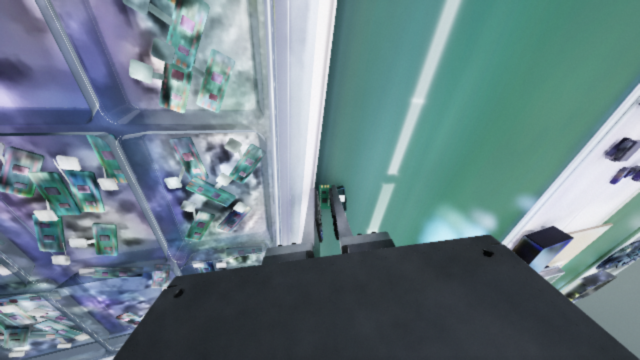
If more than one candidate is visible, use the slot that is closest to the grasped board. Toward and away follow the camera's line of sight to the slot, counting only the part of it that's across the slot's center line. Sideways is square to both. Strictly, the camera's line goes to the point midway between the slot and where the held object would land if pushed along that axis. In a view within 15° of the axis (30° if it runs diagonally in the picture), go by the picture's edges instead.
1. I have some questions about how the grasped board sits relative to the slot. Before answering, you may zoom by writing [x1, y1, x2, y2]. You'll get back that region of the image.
[280, 140, 380, 240]
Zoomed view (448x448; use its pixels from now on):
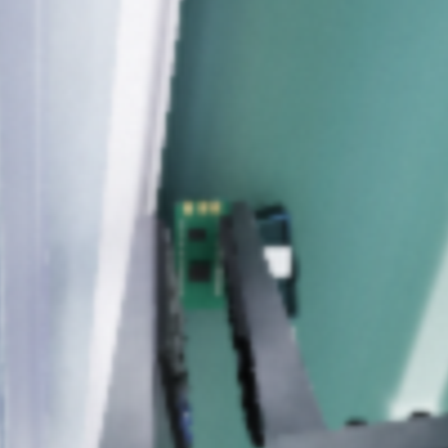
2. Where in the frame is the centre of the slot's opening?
(264, 276)
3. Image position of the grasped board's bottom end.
(200, 254)
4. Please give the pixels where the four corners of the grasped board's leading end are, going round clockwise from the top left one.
(174, 199), (230, 198), (224, 305), (173, 306)
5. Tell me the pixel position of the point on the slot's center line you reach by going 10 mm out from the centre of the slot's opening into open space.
(280, 304)
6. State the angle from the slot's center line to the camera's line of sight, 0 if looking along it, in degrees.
45
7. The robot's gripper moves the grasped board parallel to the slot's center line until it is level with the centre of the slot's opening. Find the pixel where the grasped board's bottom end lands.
(187, 229)
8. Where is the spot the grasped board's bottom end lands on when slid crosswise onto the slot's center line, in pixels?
(279, 302)
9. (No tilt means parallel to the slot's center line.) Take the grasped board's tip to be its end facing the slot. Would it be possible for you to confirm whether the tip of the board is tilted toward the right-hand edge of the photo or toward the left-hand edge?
It is tilted toward the right-hand edge.
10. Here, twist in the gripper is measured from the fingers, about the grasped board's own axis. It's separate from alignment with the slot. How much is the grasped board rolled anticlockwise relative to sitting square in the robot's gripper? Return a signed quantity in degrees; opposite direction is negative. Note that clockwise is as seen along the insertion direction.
-9
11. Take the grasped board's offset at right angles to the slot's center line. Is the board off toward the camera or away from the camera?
toward the camera
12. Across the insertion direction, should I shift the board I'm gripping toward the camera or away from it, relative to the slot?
I should shift it away from the camera.
